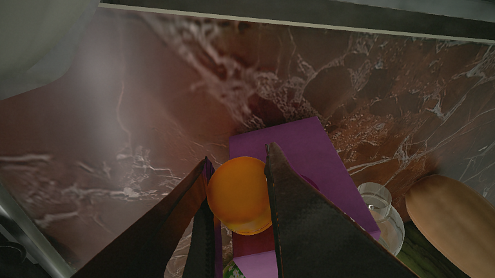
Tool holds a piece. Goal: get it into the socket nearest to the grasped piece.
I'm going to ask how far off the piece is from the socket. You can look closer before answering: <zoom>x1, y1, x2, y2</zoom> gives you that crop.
<zoom>150, 58, 370, 278</zoom>
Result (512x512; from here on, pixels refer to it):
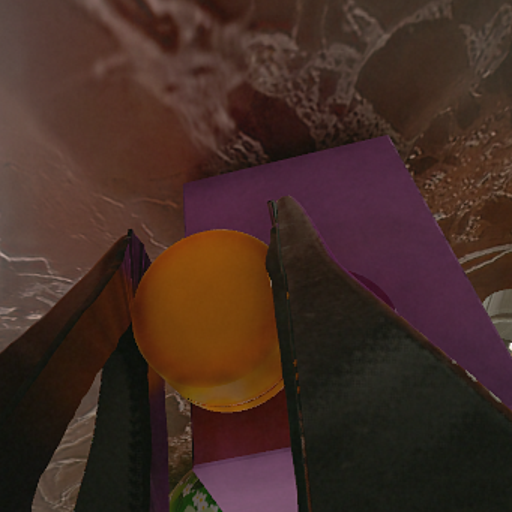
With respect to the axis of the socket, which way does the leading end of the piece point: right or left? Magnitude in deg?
Right, 4°
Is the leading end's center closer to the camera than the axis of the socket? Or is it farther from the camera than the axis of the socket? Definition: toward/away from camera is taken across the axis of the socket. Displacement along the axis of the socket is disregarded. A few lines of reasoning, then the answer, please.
Leading end at [231, 333], socket at [322, 326]
Gap along the axis ≈ 9.3 mm
Pushed straight in, it lands at [241, 356]
Its miss has a component of 6.4 px closer to the camera
Scale that way ≈ 4.12 px/mm
Offset = 6.4 / 4.12 = 1.6 mm
So: Closer
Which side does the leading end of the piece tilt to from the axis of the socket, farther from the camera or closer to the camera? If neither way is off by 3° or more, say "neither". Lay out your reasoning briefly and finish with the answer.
Leading end at [231, 333]
10 mm back along its center line: [218, 313]
If it were straight, that would be at [219, 304]
The difference has a component of 7.6 px closer to the camera
At about 4.32 px/mm, that's 7.6 / 4.32 = 1.8 mm
Its back end leans asin(1.8 / 10) = 10° that way, so its leading end points farther from the camera
So: Farther
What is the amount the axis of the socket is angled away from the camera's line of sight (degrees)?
33°
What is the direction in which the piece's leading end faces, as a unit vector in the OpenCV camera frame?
[0.26, 0.58, 0.77]
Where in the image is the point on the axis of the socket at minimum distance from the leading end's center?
[317, 300]
